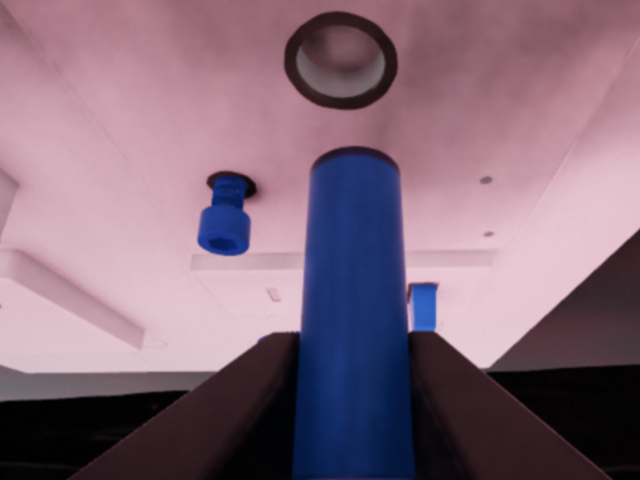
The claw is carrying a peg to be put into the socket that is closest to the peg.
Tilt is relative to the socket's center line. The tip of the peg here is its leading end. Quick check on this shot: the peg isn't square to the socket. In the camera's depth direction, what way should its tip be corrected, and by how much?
Toward the camera, 2°

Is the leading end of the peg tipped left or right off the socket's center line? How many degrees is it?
0°

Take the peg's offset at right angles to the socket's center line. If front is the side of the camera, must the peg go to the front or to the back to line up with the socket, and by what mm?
To the front, 1.7 mm.

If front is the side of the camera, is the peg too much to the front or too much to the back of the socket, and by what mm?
Too much to the back, 1.7 mm.

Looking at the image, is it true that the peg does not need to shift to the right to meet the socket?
Yes

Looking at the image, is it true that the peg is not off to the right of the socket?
No

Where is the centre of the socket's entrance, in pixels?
(340, 66)

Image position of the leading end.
(355, 176)

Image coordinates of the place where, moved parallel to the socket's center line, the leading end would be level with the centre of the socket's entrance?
(354, 74)
